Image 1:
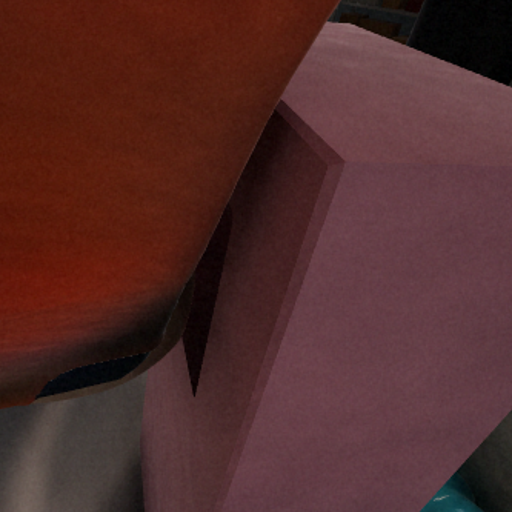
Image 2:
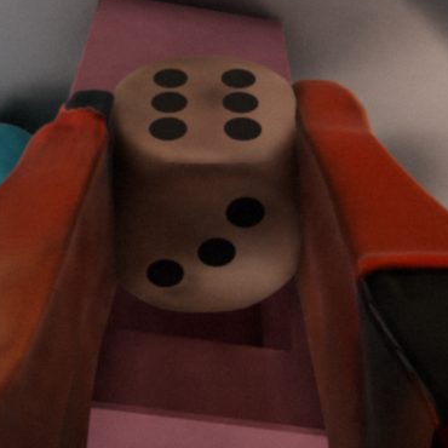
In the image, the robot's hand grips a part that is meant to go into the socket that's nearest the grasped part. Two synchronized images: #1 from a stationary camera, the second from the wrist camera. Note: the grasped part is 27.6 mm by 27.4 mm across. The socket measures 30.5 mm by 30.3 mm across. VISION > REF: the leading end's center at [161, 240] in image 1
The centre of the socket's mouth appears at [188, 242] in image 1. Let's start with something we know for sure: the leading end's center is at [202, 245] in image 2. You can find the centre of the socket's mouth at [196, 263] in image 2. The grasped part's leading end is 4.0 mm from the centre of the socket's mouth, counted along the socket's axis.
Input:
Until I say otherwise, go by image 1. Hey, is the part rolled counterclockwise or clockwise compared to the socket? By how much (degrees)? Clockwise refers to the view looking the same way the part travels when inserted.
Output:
counterclockwise, 2°

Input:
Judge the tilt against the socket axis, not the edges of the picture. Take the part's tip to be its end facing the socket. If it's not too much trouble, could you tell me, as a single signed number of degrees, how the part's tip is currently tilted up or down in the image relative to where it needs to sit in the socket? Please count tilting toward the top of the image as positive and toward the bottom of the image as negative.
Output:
+4°

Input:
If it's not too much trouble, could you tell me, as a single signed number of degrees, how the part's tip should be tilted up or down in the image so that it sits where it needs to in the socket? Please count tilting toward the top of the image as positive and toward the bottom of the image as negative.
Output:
-4°

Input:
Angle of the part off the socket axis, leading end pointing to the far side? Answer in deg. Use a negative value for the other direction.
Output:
9

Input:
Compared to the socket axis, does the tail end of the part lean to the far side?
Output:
no
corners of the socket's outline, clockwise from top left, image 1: [184, 105], [234, 215], [194, 400], [166, 256]
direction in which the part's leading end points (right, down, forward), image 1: [0.95, -0.05, 0.30]
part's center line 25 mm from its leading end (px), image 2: [204, 122]
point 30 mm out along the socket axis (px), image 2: [231, 114]
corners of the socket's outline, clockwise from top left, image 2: [115, 189], [278, 213], [293, 352], [91, 325]
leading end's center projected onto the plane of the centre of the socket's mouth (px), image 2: [197, 264]
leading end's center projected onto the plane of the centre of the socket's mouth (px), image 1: [188, 240]
